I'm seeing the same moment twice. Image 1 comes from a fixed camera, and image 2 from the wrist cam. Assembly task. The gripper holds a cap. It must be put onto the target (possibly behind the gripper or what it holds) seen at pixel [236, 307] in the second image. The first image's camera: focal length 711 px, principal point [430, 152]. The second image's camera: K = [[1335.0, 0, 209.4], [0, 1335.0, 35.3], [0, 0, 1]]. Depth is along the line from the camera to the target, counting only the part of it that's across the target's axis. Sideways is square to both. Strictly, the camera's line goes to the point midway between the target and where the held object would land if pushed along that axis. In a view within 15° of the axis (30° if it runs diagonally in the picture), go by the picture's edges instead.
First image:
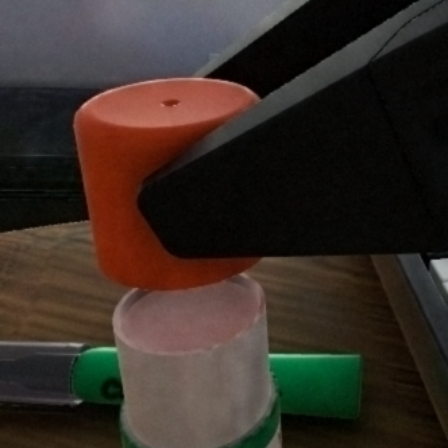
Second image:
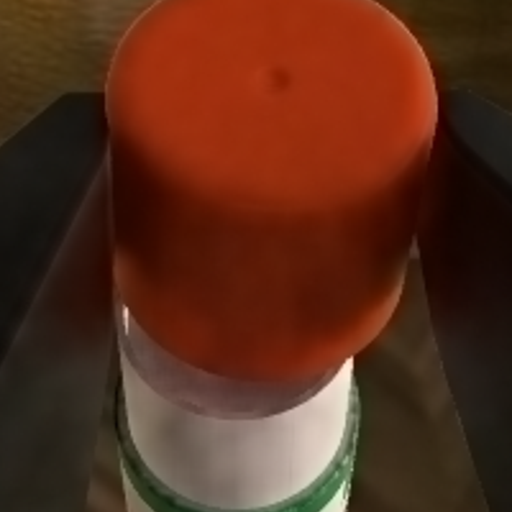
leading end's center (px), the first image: [188, 244]
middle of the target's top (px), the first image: [191, 306]
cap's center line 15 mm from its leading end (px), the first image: [177, 155]
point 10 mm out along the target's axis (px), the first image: [185, 253]
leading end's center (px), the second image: [258, 251]
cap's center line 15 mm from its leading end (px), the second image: [267, 145]
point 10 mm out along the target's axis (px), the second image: [236, 248]
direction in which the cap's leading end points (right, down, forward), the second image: [-0.02, 0.69, 0.73]
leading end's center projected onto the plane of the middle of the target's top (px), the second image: [257, 311]
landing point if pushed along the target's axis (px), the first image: [194, 299]
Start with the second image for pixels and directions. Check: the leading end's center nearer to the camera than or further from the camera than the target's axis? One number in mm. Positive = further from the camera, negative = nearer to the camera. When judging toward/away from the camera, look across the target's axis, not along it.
0
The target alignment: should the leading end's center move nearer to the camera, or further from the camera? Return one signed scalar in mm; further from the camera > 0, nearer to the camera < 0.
0
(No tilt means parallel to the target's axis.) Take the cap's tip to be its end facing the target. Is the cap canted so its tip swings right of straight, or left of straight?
Left
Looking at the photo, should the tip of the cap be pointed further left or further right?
It should be pointed further right.
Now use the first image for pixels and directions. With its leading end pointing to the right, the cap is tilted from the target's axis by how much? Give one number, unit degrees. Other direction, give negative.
1
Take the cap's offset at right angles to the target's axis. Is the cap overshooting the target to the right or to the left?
right
